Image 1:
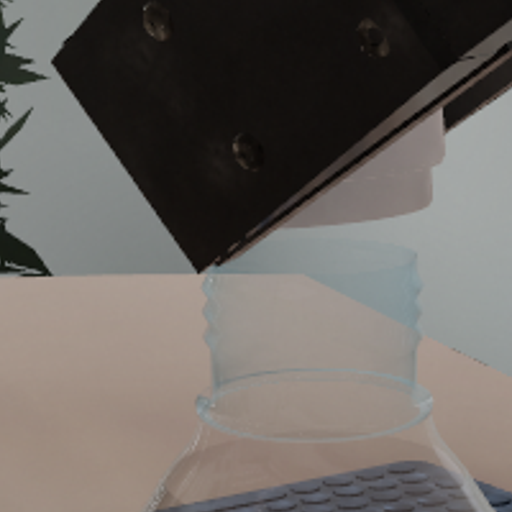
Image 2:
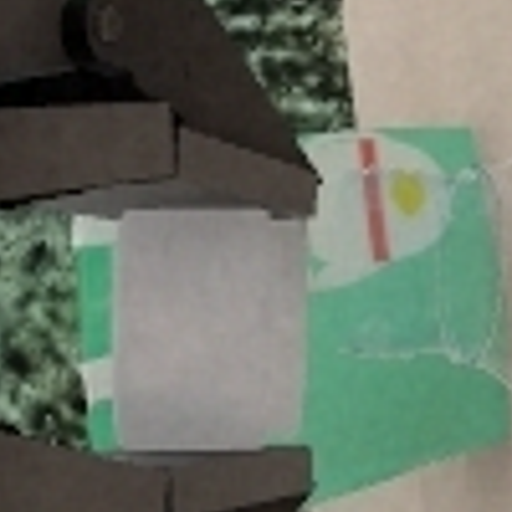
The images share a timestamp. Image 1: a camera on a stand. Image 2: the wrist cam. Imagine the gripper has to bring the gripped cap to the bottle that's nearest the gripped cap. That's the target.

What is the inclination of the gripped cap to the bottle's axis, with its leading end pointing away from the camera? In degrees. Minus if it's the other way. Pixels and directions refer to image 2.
-4

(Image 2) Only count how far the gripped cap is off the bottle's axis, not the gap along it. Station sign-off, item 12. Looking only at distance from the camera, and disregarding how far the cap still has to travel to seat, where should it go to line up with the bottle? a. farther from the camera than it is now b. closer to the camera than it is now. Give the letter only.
a

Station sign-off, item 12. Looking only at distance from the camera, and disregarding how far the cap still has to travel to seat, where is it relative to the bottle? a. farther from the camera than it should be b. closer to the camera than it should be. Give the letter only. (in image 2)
b

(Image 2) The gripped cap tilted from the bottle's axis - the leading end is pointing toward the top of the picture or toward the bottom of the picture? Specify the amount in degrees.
0 degrees

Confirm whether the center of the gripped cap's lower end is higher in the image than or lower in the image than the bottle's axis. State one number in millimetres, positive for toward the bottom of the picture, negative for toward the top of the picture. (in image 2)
9

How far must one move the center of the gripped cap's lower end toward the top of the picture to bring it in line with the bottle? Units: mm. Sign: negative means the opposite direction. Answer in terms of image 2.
9
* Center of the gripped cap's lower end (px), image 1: (304, 211)
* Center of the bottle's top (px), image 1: (313, 273)
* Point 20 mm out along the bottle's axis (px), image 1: (311, 105)
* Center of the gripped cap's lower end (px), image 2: (296, 328)
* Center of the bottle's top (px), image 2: (357, 262)
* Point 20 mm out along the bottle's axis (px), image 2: (216, 259)
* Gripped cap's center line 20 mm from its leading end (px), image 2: (150, 329)
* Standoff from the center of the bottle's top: 9 mm
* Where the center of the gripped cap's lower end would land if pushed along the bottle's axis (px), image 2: (359, 329)
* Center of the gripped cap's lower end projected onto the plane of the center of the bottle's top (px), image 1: (304, 288)

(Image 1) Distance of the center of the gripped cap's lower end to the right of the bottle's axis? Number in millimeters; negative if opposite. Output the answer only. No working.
-1

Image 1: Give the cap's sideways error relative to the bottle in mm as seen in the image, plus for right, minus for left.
-1 mm
